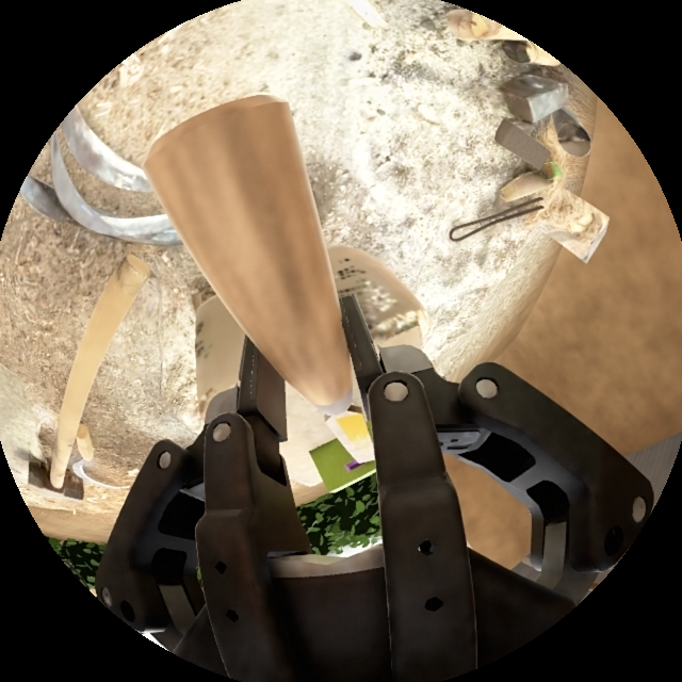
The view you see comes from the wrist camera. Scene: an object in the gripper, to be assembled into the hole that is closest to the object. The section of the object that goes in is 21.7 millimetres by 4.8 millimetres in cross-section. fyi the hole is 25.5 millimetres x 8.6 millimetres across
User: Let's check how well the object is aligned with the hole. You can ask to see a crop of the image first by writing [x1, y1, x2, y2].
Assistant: [300, 400, 410, 510]
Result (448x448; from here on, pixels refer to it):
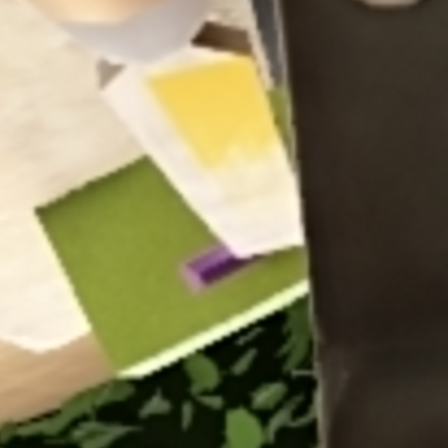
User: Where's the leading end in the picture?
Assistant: (272, 242)
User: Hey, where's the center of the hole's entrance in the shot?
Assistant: (230, 257)
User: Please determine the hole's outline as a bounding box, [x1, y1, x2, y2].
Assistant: [185, 224, 275, 289]
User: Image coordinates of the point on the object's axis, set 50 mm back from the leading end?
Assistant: (256, 213)
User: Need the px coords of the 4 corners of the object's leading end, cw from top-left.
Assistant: (235, 243), (305, 227), (309, 242), (238, 258)
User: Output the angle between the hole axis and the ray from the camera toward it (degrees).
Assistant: 9°
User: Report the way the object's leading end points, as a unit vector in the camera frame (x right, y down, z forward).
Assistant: [0.18, 0.59, 0.79]
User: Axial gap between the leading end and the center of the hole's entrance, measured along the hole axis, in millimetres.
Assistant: Unclear from nearly end-on: probably 0 to 9 mm. A side view would settle it.
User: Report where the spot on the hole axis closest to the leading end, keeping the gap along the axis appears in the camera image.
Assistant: (229, 256)
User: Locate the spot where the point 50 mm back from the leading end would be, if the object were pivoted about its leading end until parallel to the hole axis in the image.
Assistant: (260, 217)
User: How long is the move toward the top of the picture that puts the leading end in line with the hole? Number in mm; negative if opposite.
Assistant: -4
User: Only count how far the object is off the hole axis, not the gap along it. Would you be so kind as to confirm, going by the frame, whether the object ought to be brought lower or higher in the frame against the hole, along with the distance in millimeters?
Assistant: Lower, 4 mm
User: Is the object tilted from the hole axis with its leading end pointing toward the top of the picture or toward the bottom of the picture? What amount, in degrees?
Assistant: Down, 1°
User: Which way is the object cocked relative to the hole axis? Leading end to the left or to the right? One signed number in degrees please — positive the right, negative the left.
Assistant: 1
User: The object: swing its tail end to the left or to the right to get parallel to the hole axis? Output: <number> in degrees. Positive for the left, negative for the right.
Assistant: -1
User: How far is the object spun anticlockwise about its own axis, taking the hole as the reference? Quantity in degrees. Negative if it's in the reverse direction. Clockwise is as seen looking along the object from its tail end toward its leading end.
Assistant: -16
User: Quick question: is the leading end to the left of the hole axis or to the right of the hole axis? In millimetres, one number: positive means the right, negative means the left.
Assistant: 13
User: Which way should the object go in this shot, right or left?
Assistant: It should go left.
